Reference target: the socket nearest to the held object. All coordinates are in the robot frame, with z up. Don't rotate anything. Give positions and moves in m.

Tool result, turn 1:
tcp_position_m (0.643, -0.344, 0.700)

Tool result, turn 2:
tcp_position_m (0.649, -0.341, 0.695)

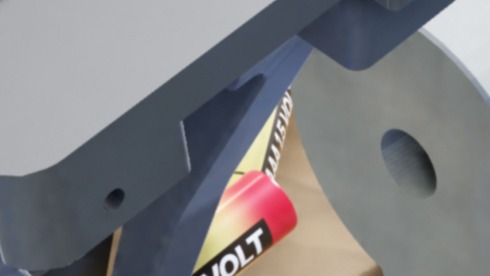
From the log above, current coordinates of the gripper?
(0.649, -0.341, 0.695)
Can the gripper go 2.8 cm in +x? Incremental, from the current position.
(0.028, 0.000, 0.000)
